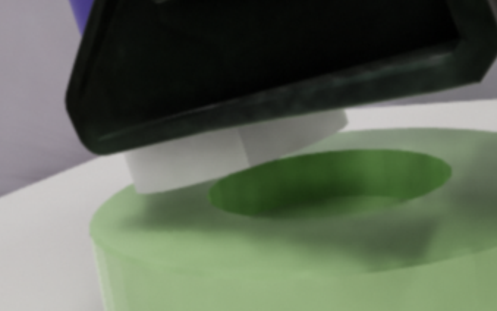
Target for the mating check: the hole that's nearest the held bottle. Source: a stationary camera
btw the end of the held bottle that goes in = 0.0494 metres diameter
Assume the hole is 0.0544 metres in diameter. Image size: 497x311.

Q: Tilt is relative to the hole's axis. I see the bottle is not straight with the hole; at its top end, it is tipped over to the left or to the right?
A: It is tipped to the left.
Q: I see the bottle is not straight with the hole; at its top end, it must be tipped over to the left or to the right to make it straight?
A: It must be tipped to the right.
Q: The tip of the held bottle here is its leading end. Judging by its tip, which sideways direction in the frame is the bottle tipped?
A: Right
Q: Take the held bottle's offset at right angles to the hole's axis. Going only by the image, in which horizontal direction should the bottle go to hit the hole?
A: Rightward
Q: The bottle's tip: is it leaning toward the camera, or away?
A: toward
